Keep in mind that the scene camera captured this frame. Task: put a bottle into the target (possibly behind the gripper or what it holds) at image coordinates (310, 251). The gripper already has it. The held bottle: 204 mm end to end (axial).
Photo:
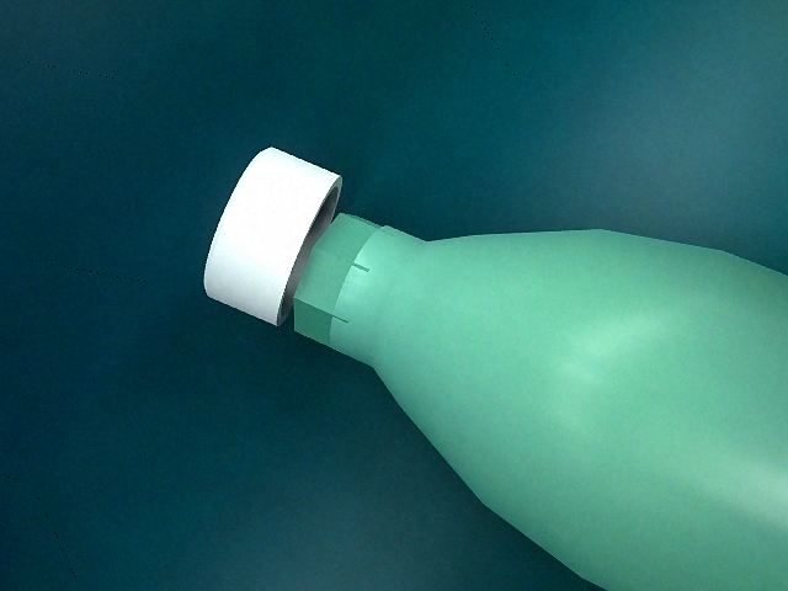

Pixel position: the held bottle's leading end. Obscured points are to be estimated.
[326, 272]
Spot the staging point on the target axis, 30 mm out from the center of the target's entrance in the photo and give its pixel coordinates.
[457, 314]
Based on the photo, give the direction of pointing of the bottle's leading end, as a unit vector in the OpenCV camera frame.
[-0.89, -0.38, 0.25]
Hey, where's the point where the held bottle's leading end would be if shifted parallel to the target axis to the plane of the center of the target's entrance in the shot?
[305, 263]
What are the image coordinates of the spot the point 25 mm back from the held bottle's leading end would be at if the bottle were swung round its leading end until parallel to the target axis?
[448, 324]
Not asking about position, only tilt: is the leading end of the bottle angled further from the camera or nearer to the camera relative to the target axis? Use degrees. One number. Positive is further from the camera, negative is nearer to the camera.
13
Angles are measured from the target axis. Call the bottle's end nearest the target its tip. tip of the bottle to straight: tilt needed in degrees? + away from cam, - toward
-13°
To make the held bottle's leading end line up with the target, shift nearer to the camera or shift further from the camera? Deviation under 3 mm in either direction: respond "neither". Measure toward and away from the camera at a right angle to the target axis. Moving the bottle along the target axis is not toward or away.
neither
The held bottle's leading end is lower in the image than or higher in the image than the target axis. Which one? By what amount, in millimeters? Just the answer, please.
2.4 mm lower
